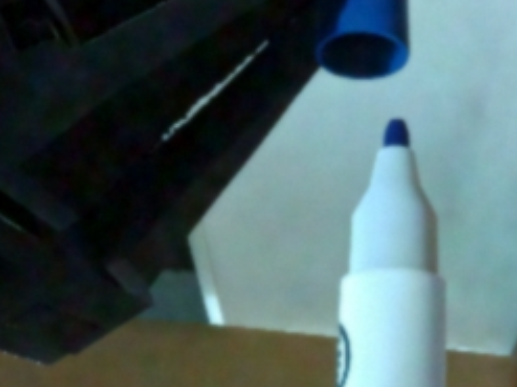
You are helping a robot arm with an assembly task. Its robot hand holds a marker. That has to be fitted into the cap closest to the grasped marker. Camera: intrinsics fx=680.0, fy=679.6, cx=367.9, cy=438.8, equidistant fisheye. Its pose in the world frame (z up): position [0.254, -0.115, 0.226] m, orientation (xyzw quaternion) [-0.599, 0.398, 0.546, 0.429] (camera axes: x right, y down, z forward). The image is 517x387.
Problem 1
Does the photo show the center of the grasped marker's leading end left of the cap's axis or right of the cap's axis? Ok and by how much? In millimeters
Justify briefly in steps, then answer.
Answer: Leading end at (396, 118), cap at (361, 55)
Gap along the axis ≈ 11.4 mm
Pushed straight in, it lands at (396, 60)
Its miss has a component of 35.0 px right
Scale that way ≈ 6.16 px/mm
Offset = 35.0 / 6.16 = 5.7 mm
Final answer: 5.7 mm right
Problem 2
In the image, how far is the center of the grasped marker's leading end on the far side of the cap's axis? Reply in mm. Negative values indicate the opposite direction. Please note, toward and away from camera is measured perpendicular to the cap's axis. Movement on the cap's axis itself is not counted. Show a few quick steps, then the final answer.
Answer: Leading end at (396, 118), cap at (361, 55)
Gap along the axis ≈ 11.4 mm
Pushed straight in, it lands at (396, 60)
Its miss has a component of 4.6 px farther from the camera
Scale that way ≈ 3.29 px/mm
Offset = 4.6 / 3.29 = 1.4 mm
Final answer: 1.4
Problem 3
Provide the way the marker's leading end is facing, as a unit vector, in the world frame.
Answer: [0.93, 0.36, 0.05]
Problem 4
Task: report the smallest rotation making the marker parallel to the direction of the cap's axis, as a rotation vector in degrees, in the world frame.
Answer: [0, -1, -1]
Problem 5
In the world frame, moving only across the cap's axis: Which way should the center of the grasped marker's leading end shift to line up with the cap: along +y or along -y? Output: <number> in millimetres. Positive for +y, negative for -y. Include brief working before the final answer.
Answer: Move right ≈ -5.7 mm, along [0.07, -0.02, -1.00]
Move farther from the camera ≈ -1.4 mm, along [-0.35, 0.94, -0.05]
y: -5.7 × -0.02 + -1.4 × 0.94 = -1.2 mm
Final answer: -1.2
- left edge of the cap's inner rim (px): (320, 56)
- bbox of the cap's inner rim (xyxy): [320, 32, 403, 77]
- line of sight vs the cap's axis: 56°
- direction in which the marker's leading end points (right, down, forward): [0.03, -1.00, 0.05]
